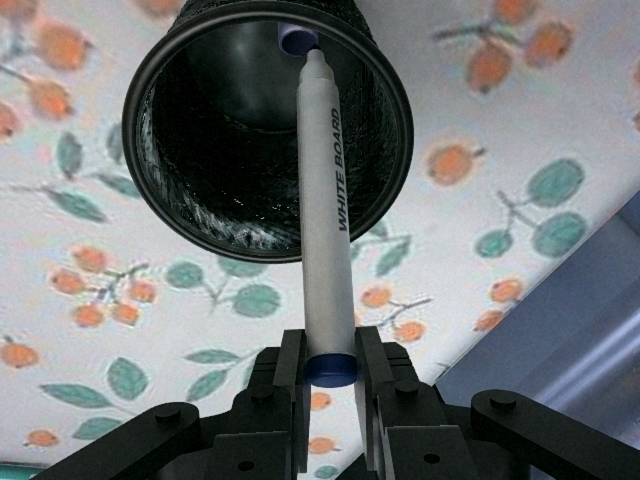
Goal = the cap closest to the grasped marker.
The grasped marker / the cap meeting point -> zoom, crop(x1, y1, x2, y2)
crop(250, 0, 380, 130)
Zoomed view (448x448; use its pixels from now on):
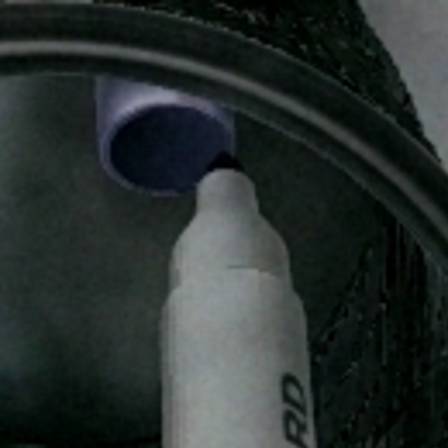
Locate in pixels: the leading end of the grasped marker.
(223, 156)
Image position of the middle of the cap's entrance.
(167, 151)
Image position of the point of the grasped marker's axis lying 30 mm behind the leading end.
(234, 348)
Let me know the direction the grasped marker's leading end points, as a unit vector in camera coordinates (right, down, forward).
[-0.04, -0.86, 0.51]
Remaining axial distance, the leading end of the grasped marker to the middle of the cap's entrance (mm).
3.8 mm
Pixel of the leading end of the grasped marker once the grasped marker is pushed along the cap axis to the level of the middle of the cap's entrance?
(221, 129)
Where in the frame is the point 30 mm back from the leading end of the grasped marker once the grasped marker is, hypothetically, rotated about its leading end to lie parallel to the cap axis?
(241, 383)
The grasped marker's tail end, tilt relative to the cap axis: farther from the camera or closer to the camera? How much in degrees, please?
closer, 11 degrees
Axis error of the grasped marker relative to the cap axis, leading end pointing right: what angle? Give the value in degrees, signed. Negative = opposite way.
1
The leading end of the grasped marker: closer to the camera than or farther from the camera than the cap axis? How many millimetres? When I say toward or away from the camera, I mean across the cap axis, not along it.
closer, 2.9 mm
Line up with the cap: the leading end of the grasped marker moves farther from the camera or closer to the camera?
farther
